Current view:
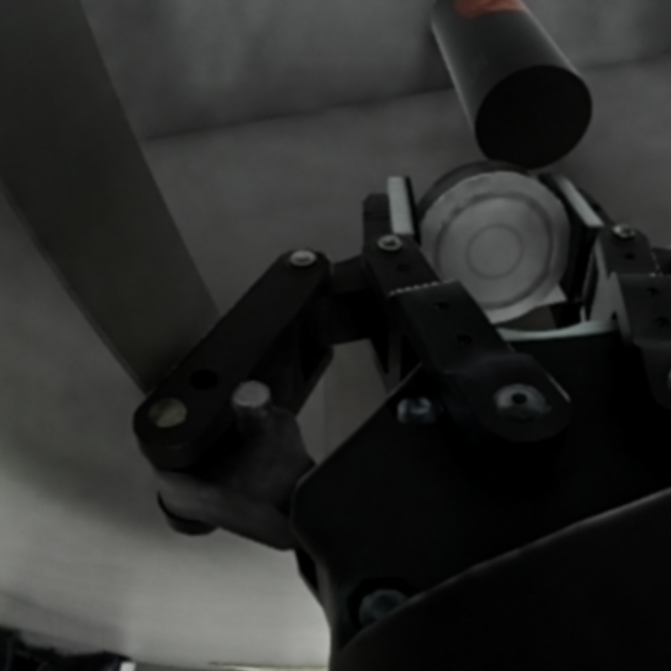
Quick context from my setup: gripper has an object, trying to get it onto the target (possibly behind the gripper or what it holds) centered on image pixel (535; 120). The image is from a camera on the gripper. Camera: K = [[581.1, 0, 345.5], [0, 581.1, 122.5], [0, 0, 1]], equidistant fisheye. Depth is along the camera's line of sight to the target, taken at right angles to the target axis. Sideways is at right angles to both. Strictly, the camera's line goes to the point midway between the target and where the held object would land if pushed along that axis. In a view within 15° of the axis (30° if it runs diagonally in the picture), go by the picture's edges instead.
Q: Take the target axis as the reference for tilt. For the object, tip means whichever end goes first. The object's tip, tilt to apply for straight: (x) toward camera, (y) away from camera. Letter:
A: x

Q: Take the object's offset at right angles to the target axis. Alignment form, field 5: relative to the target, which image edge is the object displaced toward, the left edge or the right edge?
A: Left edge

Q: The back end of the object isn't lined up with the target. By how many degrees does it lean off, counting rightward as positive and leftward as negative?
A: +8°
